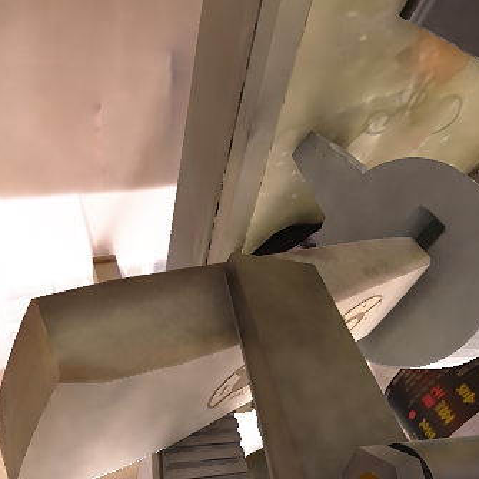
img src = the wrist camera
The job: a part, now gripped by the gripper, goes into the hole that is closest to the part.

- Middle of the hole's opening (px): (394, 257)
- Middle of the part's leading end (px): (389, 287)
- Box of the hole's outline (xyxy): [347, 202, 447, 310]
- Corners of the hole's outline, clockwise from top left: (422, 202), (447, 228), (367, 310), (347, 282)
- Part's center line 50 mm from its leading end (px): (306, 316)
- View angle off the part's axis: 34°
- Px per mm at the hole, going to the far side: 2.1
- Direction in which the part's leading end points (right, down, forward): [0.66, -0.05, 0.75]
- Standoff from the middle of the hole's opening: 6.5 mm
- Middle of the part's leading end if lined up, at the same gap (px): (386, 254)
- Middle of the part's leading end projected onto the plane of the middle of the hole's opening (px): (397, 289)

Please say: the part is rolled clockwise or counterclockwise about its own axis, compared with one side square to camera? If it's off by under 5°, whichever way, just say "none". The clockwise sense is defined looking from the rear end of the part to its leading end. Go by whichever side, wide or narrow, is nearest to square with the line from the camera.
Counterclockwise

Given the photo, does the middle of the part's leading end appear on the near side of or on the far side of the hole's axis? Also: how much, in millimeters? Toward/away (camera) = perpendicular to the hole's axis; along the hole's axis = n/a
Near side, 5.0 mm

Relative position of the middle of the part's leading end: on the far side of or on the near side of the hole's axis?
Near side

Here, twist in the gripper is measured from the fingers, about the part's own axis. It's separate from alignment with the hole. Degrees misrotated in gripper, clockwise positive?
+2°

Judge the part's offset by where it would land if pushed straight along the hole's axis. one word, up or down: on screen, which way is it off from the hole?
down

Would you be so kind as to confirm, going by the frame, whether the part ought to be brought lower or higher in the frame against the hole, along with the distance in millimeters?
Higher, 12.6 mm

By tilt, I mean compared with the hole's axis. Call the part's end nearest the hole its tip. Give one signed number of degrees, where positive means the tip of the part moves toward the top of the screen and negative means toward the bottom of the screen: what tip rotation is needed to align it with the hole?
-17

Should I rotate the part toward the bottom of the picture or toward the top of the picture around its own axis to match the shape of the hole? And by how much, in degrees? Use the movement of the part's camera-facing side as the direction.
Up, 2°
